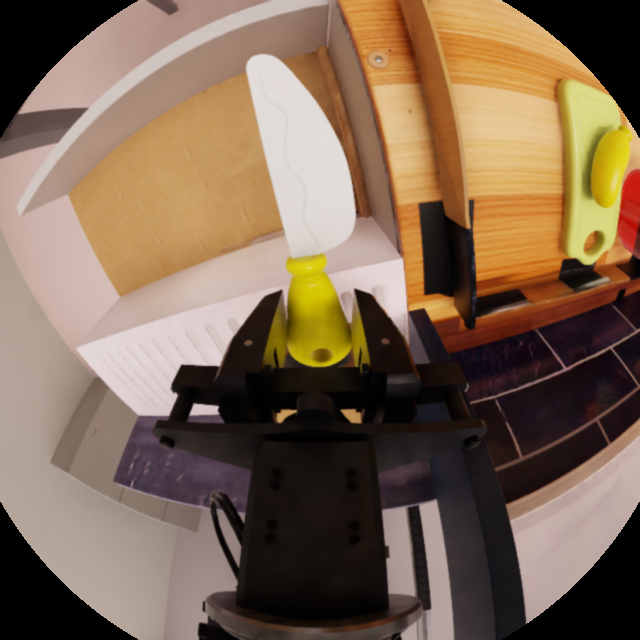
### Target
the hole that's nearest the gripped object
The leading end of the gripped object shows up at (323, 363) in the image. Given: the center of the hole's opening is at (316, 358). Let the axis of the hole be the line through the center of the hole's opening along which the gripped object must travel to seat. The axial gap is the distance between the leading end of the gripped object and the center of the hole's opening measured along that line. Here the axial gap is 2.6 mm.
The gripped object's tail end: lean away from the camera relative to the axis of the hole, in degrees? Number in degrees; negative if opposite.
2
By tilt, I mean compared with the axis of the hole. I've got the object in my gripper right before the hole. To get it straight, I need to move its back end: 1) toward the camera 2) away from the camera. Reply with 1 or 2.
1
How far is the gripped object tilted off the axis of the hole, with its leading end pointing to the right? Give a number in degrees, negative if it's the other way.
4
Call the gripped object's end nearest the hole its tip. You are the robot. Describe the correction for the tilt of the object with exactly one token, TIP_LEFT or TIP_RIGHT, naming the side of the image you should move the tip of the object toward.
TIP_LEFT
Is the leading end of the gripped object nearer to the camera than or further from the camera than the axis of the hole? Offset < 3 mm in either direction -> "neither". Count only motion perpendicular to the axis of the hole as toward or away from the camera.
nearer
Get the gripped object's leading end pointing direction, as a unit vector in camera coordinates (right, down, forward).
[0.11, 0.81, 0.58]
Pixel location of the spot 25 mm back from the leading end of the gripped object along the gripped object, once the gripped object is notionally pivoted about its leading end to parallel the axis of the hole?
(320, 326)
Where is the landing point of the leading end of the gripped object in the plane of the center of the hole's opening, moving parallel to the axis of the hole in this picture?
(323, 366)
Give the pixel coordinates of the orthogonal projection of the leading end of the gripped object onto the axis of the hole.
(316, 355)
